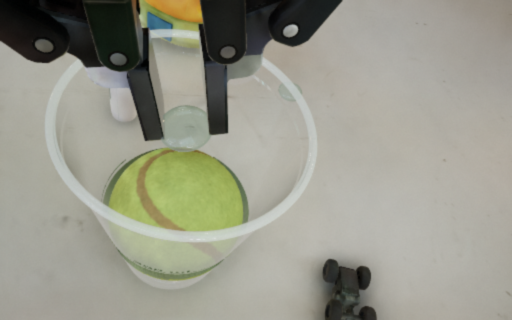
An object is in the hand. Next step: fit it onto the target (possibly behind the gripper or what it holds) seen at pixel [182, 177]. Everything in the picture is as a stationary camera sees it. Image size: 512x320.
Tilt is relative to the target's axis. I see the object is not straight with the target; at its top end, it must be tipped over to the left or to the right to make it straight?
It must be tipped to the right.

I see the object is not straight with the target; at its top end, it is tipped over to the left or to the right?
It is tipped to the left.

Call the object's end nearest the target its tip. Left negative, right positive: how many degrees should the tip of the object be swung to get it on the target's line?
-10°

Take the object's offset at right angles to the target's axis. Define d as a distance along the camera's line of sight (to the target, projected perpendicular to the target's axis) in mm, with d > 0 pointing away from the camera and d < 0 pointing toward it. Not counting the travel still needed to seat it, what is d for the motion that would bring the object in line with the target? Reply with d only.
-3.4

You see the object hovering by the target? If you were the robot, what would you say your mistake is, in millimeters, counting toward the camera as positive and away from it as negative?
-3.4 mm

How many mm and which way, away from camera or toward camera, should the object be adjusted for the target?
3.4 mm toward the camera.

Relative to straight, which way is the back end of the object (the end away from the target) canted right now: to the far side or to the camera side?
Camera side

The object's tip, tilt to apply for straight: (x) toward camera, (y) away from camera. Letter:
x

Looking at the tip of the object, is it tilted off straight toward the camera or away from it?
Away

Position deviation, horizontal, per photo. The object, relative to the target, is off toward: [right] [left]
Left
